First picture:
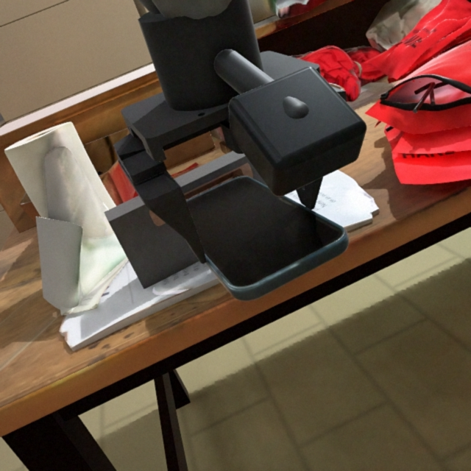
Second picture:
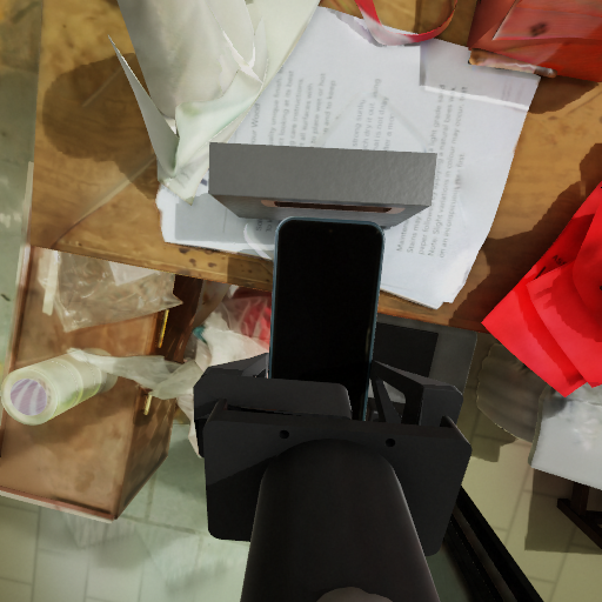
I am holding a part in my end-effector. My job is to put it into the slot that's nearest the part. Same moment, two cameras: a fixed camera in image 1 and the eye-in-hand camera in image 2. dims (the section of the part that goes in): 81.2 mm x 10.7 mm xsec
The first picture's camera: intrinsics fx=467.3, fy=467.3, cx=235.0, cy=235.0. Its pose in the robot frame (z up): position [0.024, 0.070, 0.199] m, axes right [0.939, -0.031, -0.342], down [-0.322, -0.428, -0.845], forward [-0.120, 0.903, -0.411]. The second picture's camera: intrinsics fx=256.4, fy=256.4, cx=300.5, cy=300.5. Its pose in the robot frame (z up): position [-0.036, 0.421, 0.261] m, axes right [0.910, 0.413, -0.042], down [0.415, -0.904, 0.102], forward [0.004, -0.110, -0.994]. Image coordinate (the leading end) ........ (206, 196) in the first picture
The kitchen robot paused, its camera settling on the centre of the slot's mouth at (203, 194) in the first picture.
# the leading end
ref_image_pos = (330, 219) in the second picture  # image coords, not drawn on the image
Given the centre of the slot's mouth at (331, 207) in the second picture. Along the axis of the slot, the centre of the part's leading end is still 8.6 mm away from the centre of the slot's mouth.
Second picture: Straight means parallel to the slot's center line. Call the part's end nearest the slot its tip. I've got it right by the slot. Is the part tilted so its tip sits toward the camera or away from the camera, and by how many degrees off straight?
Tip toward the camera, 2°
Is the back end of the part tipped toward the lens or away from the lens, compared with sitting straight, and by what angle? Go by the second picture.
Away from the lens, 2°
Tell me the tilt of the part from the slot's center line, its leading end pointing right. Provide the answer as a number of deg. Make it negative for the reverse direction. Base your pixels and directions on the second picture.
0
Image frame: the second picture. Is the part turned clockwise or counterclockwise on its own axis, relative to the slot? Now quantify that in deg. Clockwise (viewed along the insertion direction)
clockwise, 1°
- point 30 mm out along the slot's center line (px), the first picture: (213, 201)
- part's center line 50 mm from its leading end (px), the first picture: (226, 211)
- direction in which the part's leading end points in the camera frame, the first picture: [-0.37, -0.32, 0.87]
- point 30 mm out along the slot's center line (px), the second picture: (328, 248)
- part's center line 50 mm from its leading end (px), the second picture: (325, 286)
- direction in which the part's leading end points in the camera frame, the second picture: [0.06, -0.99, -0.14]
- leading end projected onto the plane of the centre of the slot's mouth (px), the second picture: (331, 207)
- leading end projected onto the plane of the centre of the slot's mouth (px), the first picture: (203, 194)
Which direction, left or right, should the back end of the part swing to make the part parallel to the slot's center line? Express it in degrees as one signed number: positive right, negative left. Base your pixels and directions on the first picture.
-1
